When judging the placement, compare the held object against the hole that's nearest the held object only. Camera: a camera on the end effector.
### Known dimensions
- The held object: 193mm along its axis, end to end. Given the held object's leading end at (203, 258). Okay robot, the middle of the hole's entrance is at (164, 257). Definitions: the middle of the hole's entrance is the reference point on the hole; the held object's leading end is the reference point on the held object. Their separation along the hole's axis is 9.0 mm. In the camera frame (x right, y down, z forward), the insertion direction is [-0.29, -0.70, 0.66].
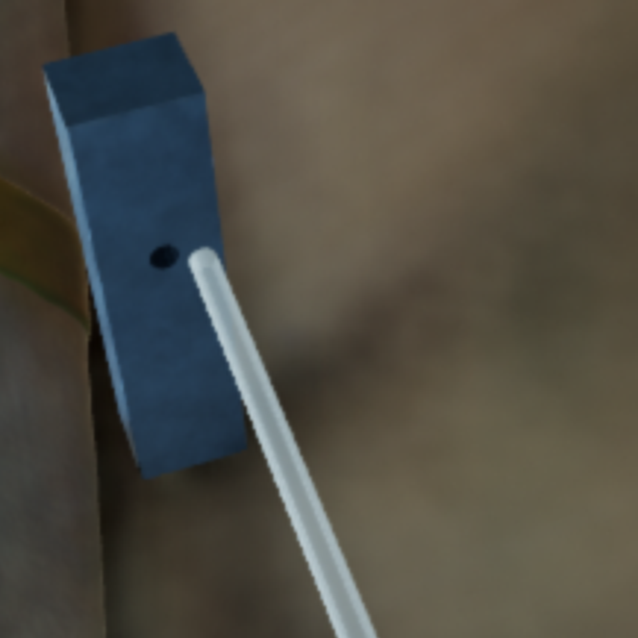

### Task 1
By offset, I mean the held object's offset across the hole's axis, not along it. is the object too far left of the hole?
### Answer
no
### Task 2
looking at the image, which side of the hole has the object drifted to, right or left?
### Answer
right
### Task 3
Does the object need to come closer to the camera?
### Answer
No.
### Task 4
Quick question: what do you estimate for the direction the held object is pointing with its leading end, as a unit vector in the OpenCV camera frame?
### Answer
[-0.28, -0.71, 0.65]
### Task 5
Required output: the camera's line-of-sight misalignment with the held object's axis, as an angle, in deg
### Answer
44°
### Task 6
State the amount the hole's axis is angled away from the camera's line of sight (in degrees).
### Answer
43°
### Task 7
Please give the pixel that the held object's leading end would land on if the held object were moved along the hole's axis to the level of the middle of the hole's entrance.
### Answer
(191, 232)
